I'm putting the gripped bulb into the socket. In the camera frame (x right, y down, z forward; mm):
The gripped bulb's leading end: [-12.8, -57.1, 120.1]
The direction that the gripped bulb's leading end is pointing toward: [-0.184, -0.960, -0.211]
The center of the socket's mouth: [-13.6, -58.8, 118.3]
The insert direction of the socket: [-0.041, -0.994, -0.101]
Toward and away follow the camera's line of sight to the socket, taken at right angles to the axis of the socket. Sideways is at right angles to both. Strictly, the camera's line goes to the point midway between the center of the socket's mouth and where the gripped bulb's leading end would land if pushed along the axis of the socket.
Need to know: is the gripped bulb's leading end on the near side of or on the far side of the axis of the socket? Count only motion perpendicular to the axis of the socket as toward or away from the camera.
Far side
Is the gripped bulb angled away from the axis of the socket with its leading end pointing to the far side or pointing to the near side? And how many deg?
5.8° to the near side
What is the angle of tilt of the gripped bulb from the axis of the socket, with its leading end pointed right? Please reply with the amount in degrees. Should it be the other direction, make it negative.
-8.8
